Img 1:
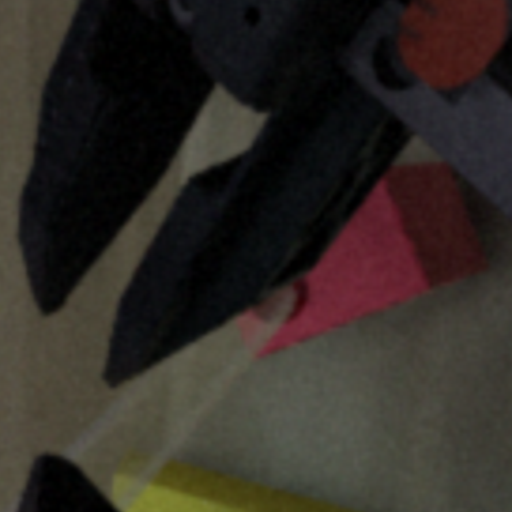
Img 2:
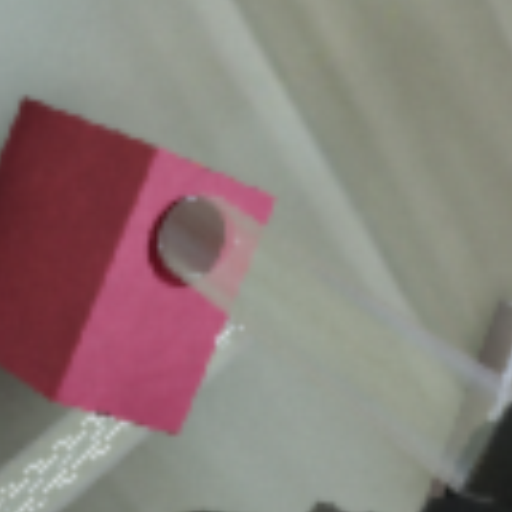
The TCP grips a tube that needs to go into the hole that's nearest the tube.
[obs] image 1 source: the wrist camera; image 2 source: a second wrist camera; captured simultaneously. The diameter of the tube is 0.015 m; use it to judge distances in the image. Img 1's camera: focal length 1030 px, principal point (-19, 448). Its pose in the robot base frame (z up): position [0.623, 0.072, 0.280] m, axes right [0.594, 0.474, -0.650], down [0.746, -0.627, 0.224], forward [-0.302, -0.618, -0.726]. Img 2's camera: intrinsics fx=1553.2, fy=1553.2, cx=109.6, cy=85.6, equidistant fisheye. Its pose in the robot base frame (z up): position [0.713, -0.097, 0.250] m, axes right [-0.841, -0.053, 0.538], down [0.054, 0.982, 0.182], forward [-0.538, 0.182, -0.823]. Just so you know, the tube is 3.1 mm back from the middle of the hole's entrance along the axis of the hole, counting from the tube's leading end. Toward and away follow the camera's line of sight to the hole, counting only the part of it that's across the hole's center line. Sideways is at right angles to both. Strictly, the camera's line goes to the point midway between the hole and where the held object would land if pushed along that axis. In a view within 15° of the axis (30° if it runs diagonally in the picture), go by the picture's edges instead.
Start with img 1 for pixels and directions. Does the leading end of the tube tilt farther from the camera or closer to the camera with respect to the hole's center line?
Farther
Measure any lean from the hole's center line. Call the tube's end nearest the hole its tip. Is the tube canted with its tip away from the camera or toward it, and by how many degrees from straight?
Tip away from the camera, 6.9°
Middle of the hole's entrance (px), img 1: (275, 290)
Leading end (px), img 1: (264, 296)
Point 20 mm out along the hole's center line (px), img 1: (236, 300)
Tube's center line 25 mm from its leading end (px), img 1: (233, 330)
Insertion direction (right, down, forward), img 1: [0.65, -0.22, 0.73]
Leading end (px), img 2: (199, 236)
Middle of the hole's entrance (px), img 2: (187, 241)
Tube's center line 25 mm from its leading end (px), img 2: (258, 278)
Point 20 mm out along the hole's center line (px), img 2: (258, 273)
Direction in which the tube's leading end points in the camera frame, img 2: [-0.31, -0.17, 0.94]
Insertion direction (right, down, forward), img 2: [-0.54, -0.18, 0.82]
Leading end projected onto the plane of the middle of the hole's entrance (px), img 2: (189, 231)
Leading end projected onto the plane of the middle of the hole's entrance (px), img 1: (270, 294)
